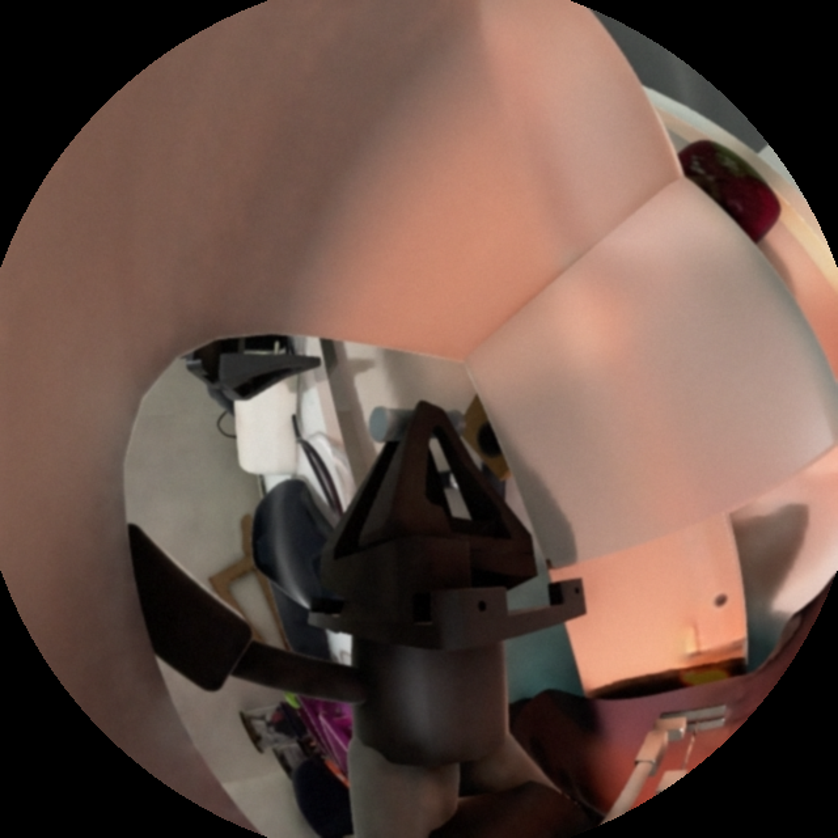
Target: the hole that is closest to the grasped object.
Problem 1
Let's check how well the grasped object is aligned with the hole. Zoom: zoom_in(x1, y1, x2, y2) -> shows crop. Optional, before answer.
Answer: zoom_in(340, 320, 560, 540)
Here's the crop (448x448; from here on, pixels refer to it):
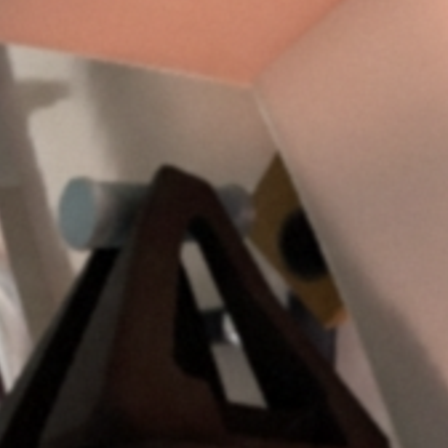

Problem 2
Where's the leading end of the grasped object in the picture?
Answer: (233, 213)

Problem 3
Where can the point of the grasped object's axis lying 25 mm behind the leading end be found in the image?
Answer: (163, 214)

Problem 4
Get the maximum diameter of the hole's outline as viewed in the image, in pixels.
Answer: 62

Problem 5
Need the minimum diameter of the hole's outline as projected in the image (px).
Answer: 49

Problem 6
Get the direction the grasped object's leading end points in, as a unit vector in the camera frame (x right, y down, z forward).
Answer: [0.76, 0.01, 0.65]

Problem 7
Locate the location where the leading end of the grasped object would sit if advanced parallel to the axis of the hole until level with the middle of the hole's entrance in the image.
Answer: (301, 209)

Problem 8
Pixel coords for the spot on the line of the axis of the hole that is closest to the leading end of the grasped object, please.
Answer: (238, 253)

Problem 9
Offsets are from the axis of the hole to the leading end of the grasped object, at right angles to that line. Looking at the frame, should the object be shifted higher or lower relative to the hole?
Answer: Lower

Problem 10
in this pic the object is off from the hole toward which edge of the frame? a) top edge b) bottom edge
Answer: a

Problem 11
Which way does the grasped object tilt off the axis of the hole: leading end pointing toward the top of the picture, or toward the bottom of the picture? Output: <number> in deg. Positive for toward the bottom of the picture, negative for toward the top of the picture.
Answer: 2

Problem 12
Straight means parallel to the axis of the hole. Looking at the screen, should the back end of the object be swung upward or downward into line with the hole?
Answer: downward

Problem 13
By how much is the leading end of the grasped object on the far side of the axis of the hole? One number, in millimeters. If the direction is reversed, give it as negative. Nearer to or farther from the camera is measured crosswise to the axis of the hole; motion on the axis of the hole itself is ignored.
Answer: 1
